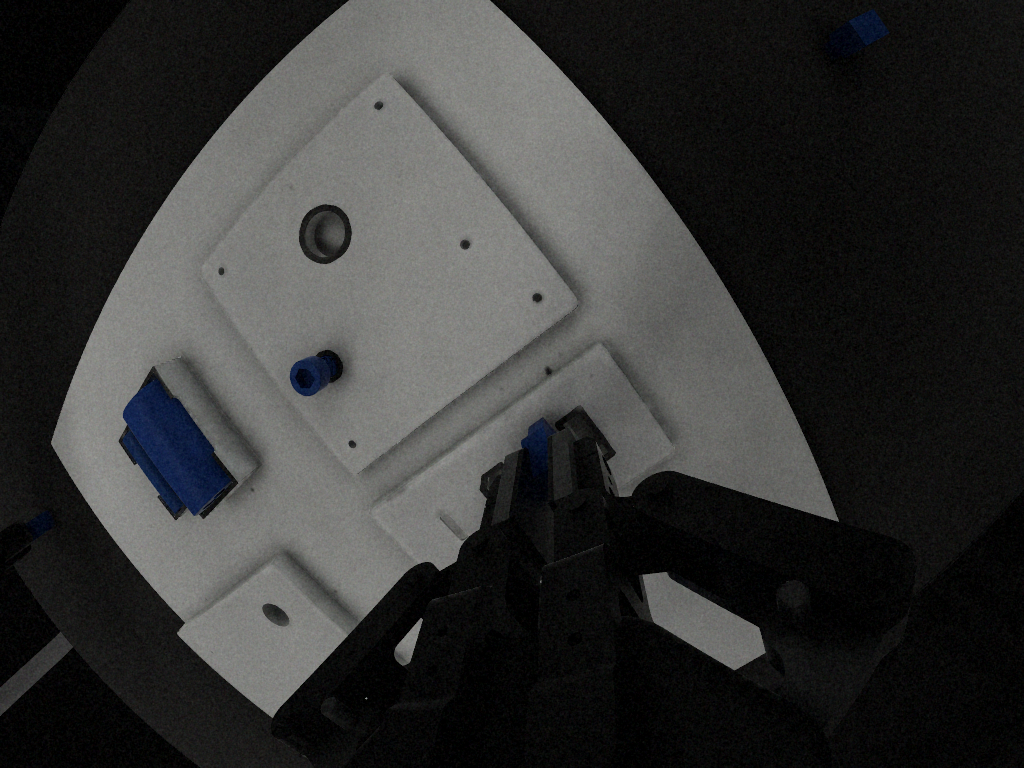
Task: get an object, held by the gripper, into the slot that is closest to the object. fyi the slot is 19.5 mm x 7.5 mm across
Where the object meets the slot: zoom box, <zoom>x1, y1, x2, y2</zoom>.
<zoom>420, 320, 640, 540</zoom>
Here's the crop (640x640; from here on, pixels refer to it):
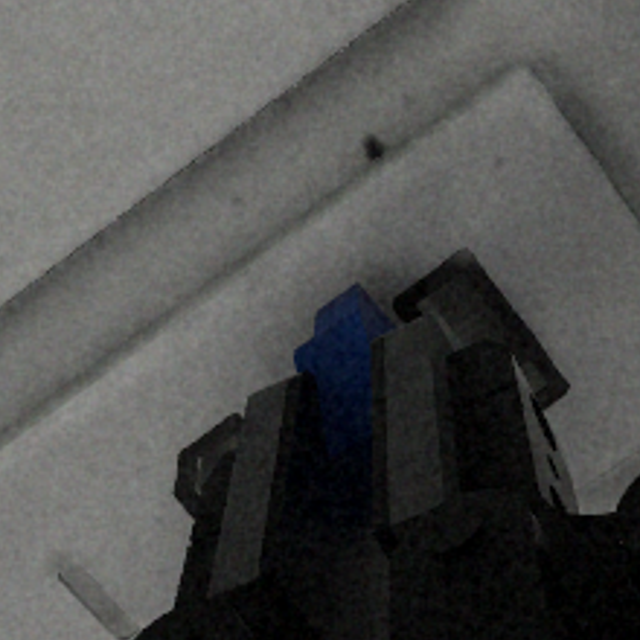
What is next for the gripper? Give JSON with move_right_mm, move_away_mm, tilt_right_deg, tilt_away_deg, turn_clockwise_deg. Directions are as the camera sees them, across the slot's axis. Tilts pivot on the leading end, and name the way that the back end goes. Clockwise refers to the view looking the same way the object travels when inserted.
{"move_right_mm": 12.3, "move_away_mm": 2.7, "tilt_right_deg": 1, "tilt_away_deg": -6, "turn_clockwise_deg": 1}
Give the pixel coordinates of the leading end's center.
(383, 350)
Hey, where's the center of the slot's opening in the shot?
(483, 346)
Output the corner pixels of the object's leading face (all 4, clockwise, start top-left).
(315, 311), (357, 281), (449, 387), (408, 415)
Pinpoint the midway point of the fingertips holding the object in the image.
(383, 453)
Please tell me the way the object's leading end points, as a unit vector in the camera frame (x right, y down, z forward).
[0.07, -0.38, 0.92]
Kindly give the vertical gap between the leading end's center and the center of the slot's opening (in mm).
3.1
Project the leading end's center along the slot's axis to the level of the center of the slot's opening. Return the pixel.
(383, 340)
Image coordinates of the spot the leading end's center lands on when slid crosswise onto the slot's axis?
(485, 356)
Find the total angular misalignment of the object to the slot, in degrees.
6.6
